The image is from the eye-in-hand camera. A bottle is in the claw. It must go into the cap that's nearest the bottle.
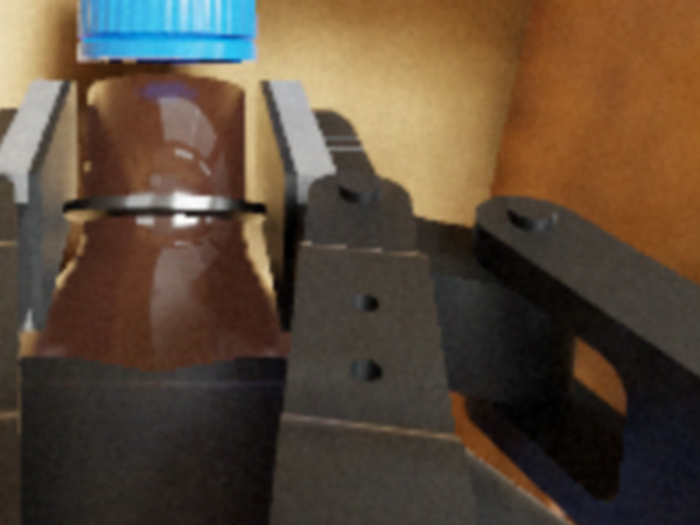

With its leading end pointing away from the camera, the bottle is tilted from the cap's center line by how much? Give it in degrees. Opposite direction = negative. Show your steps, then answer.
If it were straight, the bottle would be seen about 90° from end-on
It's seen about 78° from end-on
Its tail end leans 90 - 78 = 12° toward the camera, so its leading end points away from the camera
Answer: 12
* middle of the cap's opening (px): (166, 60)
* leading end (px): (166, 91)
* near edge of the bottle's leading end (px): (167, 73)
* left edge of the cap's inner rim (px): (88, 59)
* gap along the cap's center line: 5.2 mm
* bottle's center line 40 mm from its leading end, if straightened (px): (163, 355)
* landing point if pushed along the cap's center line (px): (167, 59)
